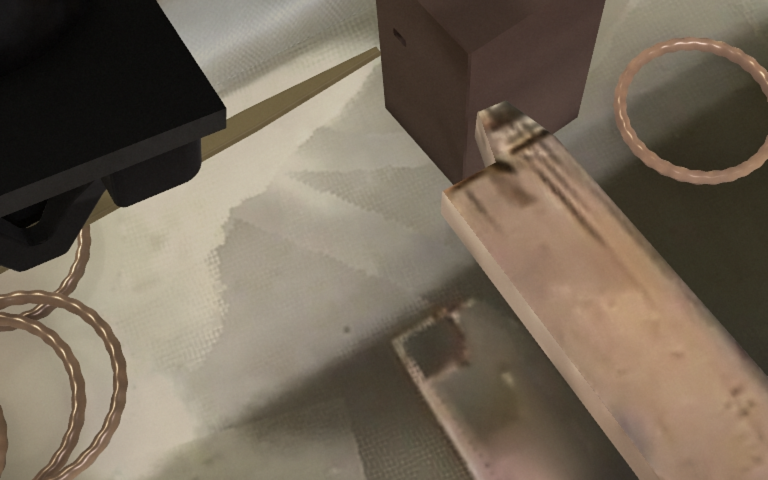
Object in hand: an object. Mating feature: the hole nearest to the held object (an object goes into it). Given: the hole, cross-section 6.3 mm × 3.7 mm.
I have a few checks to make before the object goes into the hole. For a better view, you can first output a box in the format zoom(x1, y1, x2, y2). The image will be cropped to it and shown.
zoom(270, 0, 450, 180)
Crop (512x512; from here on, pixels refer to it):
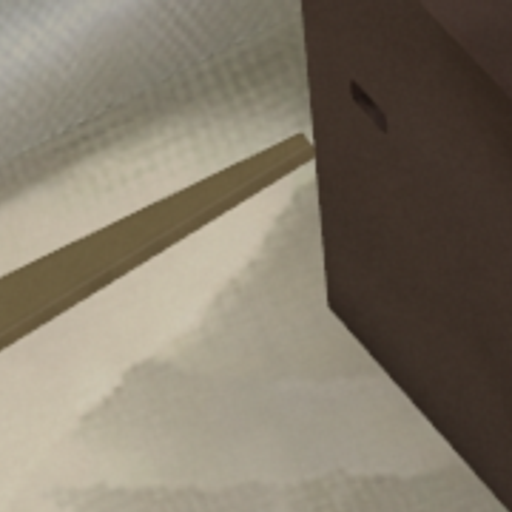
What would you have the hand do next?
Tilt the object's tail end 4° down in the image and 2° closer to the camera, pivoting on its leading end. Shift the object 4.6 mm farther from the camera. Then slide it straight in.
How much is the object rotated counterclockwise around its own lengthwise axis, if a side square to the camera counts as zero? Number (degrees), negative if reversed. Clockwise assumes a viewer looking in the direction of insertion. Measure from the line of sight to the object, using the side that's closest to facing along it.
33
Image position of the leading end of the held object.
x=308, y=144
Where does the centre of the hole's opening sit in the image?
x=369, y=106
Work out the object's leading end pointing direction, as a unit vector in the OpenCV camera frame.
[0.85, -0.50, 0.19]
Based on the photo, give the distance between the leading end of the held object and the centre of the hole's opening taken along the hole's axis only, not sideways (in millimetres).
9.1
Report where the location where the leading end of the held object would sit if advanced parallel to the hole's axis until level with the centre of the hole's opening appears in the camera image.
x=381, y=98
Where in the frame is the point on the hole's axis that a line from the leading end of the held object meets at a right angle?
x=297, y=152
